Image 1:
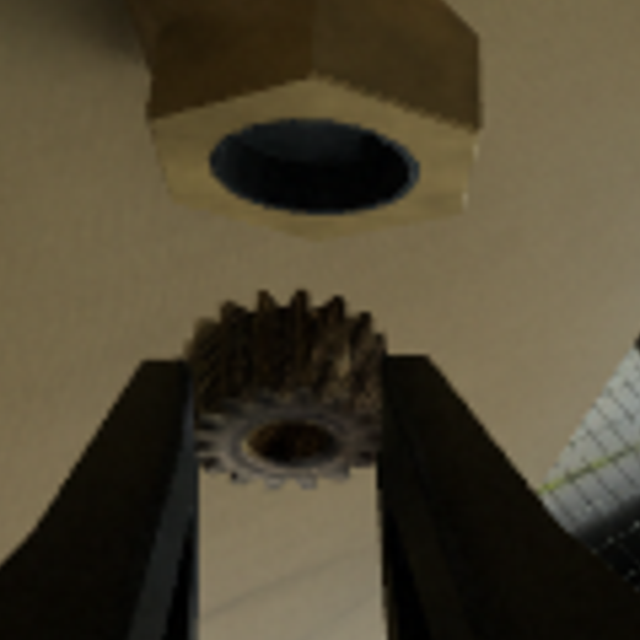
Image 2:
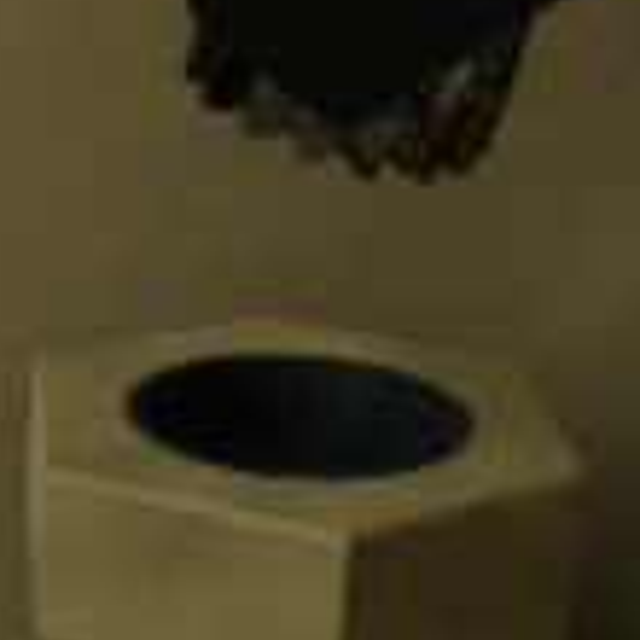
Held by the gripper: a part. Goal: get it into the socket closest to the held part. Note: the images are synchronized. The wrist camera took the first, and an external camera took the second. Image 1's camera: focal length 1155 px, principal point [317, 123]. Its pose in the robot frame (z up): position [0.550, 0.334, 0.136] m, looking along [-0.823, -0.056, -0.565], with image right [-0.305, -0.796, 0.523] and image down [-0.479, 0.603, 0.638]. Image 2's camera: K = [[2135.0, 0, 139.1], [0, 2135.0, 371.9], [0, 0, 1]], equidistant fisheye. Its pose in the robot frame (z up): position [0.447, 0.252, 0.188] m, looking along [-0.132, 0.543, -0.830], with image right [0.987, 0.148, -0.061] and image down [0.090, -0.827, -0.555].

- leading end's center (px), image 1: [285, 349]
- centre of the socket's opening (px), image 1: [314, 171]
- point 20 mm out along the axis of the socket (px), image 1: [303, 340]
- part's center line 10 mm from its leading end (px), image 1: [287, 435]
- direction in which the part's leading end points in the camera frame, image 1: [-0.04, -0.71, 0.70]
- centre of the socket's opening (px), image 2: [299, 411]
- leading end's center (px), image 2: [336, 103]
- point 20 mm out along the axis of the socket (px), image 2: [318, 126]
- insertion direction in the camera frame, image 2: [-0.04, 0.94, 0.34]
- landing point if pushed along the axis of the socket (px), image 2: [315, 405]
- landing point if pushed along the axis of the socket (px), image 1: [298, 168]

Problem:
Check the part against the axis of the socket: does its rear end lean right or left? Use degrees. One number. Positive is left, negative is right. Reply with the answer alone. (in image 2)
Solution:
-13

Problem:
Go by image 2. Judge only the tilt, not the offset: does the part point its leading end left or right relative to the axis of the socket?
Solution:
left

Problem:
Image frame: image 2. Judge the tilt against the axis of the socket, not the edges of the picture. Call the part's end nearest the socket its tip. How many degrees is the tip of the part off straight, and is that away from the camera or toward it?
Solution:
11°, away from the camera

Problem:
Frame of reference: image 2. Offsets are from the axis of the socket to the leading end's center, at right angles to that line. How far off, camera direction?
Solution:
1.5 mm too far from the camera.

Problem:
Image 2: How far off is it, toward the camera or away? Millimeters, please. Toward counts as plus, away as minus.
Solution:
-1.5 mm

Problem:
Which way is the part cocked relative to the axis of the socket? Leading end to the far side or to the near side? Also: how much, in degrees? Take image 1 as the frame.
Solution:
16° to the far side

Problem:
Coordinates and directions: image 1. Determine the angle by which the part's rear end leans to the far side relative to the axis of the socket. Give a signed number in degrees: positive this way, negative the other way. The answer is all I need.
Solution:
-16
